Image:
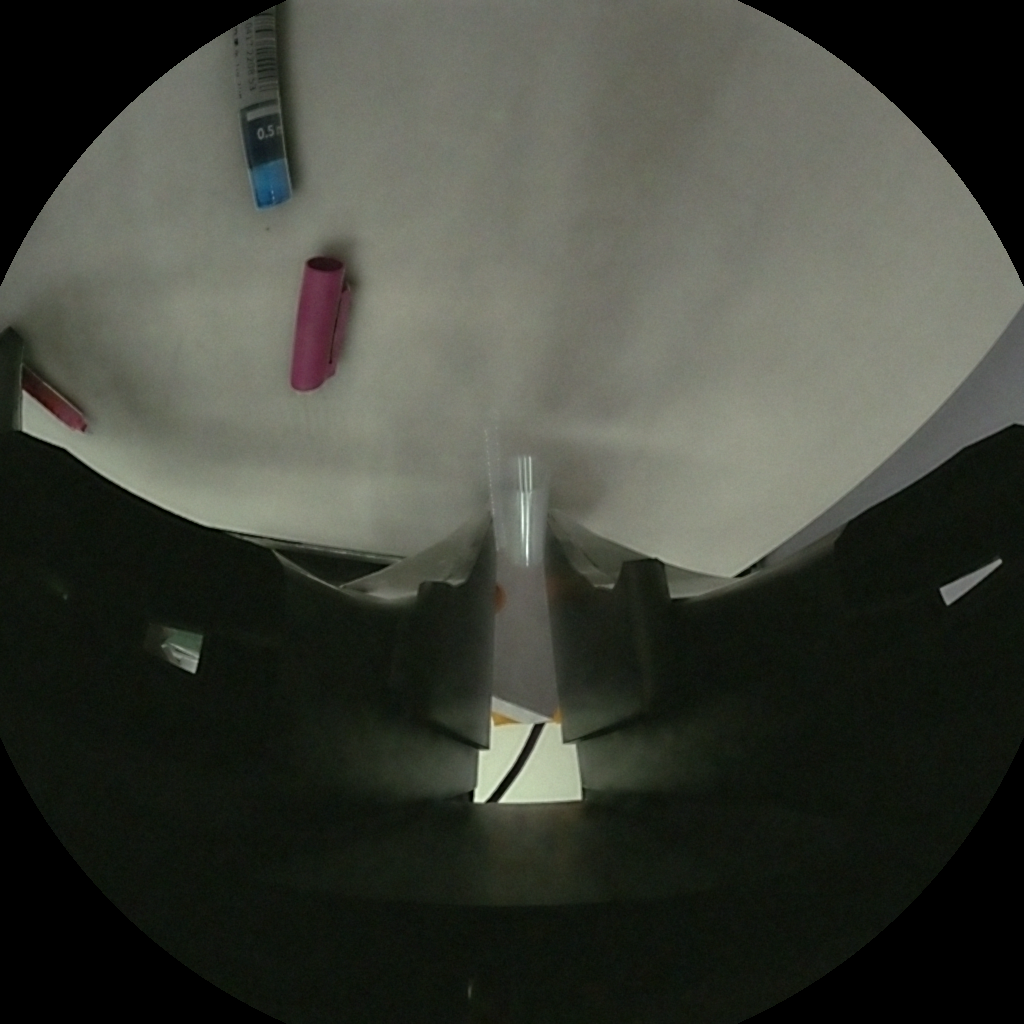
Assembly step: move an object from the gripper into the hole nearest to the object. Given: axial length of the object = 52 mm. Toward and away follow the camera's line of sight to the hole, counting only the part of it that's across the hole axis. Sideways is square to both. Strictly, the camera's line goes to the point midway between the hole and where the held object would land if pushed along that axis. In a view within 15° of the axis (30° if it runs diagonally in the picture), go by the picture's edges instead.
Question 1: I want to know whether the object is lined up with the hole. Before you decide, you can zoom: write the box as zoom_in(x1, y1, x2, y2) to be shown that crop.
zoom_in(410, 380, 710, 680)
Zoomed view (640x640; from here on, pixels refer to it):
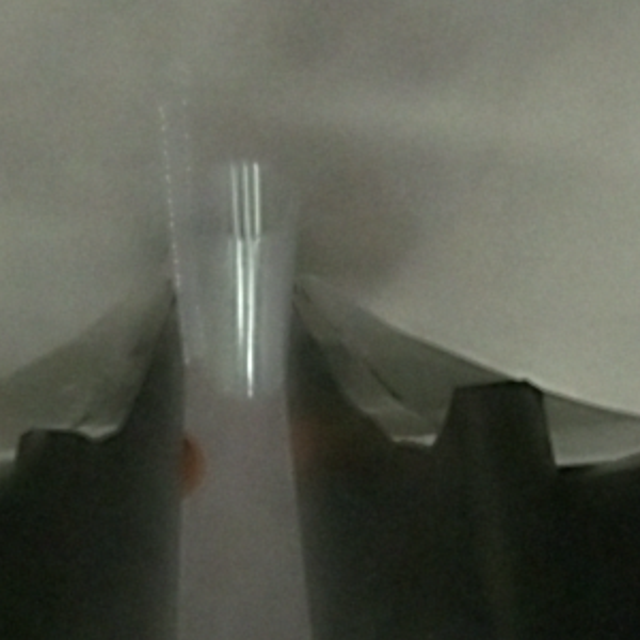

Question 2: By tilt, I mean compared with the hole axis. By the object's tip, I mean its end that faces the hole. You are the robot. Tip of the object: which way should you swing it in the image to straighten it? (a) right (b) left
b

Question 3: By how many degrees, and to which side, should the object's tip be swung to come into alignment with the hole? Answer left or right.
15 degrees, left

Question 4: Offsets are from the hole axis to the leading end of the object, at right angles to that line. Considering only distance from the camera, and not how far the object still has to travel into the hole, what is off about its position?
It is too far from the camera

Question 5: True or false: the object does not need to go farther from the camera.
True
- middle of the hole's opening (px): (151, 457)
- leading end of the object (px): (235, 360)
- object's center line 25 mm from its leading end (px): (232, 255)
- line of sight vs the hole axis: 23°
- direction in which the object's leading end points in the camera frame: [0.03, 0.59, 0.81]
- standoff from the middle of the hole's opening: 29.1 mm
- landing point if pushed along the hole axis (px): (194, 436)
